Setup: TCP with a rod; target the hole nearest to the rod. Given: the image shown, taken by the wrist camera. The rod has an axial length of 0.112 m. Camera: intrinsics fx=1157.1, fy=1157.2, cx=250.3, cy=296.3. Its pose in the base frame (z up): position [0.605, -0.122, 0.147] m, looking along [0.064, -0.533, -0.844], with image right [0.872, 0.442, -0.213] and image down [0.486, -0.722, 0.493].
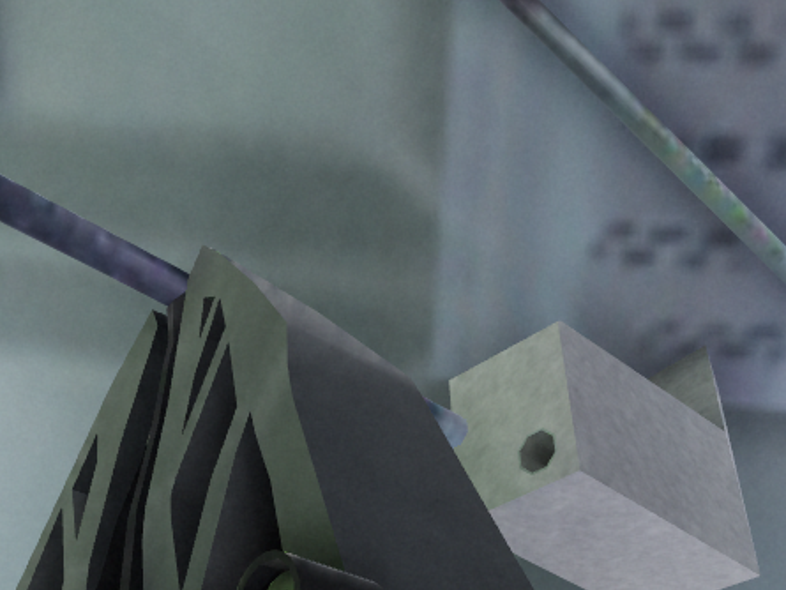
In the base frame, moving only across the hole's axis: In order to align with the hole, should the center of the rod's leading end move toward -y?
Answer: no
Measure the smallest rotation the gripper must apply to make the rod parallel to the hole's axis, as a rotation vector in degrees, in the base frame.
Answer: [-1, 2, -3]
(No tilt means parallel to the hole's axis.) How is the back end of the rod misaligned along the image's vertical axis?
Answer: Tilted down
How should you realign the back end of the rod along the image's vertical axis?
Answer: Tilt it up
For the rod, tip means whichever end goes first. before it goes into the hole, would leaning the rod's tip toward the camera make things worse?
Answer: yes
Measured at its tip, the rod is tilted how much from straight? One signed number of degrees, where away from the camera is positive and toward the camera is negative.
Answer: -3°
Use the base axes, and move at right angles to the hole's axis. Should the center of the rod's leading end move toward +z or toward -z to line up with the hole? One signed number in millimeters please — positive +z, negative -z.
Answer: -3.5
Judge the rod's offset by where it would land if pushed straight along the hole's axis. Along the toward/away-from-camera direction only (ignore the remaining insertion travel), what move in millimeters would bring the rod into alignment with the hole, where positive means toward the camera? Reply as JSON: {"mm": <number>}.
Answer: {"mm": -2.3}
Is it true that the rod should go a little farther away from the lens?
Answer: Yes
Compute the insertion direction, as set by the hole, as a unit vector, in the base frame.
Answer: [0.91, -0.24, -0.35]
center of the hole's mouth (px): (537, 451)
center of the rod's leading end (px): (455, 432)
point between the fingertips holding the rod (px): (208, 299)
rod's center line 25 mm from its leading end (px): (308, 356)
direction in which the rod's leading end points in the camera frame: [0.80, 0.42, 0.43]
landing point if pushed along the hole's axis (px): (535, 477)
